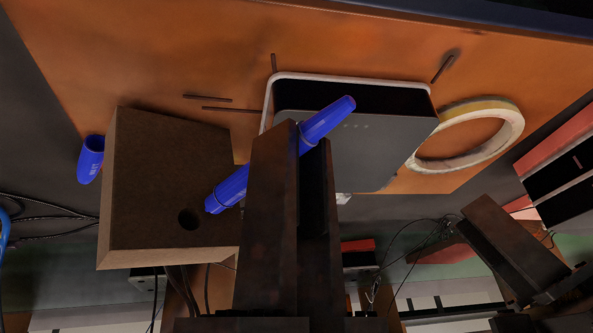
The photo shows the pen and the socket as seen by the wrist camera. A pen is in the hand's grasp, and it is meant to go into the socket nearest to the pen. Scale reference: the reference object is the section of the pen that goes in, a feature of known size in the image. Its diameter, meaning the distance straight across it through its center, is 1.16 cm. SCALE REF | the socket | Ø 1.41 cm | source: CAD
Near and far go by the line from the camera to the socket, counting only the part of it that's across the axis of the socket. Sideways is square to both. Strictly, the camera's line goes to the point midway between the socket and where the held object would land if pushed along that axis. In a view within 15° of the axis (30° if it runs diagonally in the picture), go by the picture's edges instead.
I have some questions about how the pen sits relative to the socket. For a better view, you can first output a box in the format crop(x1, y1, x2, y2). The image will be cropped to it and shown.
crop(170, 170, 280, 280)
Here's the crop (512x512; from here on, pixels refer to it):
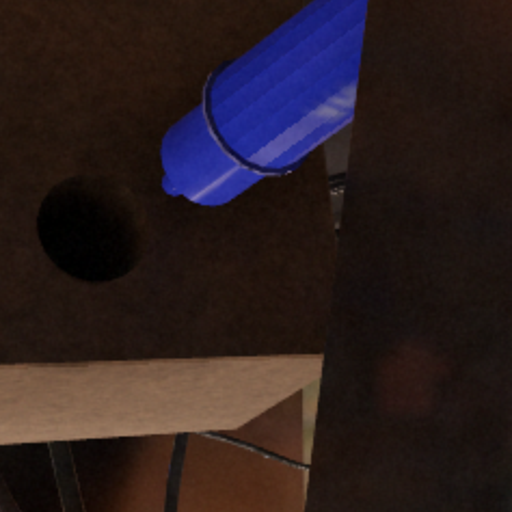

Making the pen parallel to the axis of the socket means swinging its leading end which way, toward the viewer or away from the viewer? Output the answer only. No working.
away

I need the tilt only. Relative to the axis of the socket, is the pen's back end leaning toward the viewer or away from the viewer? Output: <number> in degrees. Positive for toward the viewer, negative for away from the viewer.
-7

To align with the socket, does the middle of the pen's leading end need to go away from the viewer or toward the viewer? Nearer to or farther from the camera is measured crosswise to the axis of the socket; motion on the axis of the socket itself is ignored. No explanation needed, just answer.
toward

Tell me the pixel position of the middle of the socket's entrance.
(94, 227)

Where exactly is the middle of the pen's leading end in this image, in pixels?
(168, 187)

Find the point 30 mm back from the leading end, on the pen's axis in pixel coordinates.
(306, 84)

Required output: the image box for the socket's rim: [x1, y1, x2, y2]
[36, 174, 149, 281]

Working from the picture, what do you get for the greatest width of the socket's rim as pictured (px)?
115 px

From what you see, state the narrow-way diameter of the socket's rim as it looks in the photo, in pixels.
104 px

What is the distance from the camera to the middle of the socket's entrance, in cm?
19.7 cm

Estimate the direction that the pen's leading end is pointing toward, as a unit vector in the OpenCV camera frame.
[-0.69, 0.47, 0.55]

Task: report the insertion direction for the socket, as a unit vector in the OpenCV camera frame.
[-0.59, 0.47, 0.66]

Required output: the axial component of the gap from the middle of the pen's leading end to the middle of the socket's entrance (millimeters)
4.8 mm

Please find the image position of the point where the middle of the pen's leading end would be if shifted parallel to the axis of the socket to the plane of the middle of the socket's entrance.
(153, 201)

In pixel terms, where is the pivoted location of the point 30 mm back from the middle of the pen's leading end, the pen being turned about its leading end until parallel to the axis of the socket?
(275, 87)
